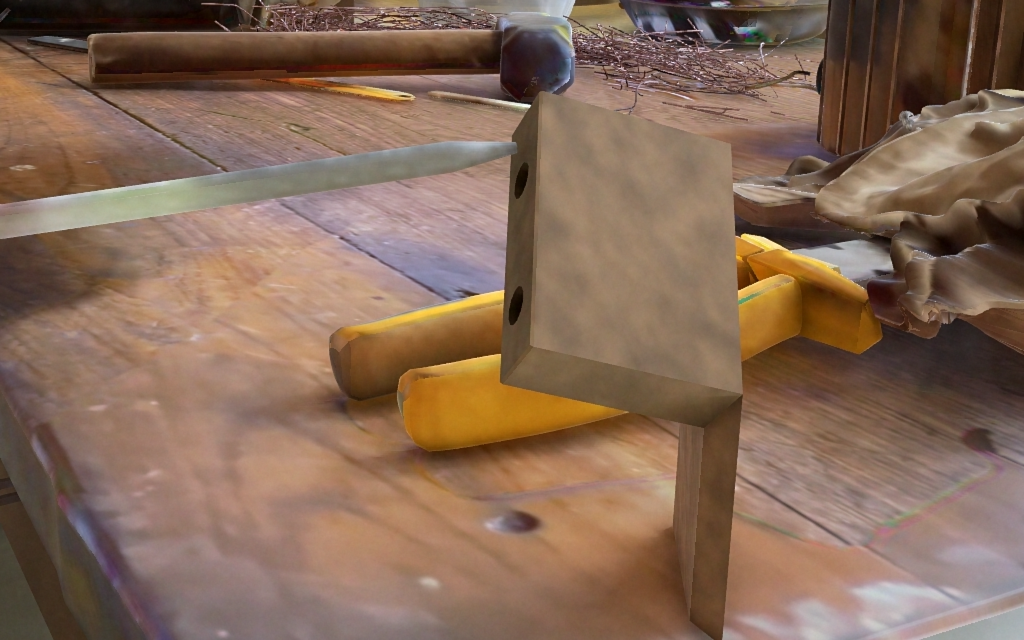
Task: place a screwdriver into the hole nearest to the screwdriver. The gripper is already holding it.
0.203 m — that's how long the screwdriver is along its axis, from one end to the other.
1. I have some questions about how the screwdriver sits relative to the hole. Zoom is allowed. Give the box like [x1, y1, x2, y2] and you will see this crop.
[390, 40, 570, 220]
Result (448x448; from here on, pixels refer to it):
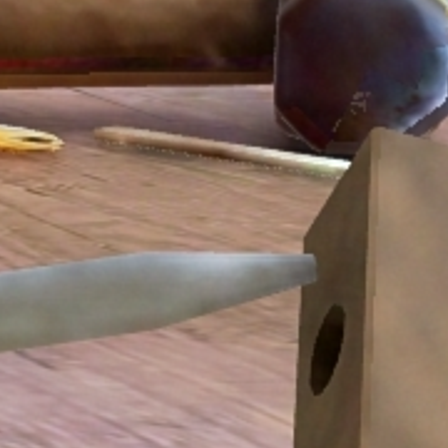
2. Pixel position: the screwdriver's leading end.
(313, 268)
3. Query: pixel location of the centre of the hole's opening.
(327, 349)
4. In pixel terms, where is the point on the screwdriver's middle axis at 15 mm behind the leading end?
(105, 296)
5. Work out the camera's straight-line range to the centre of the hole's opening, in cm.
25.9 cm
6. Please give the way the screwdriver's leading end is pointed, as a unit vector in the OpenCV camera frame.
[0.96, -0.16, 0.22]
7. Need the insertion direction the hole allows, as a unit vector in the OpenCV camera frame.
[0.93, 0.22, 0.29]
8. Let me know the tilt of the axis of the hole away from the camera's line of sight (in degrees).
74.1 degrees
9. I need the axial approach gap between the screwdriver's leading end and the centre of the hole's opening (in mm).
2.5 mm
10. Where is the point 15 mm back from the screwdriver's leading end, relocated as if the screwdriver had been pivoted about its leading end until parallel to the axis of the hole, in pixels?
(111, 213)
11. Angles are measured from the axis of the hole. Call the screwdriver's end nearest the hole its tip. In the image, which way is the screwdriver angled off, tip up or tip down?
Tip up
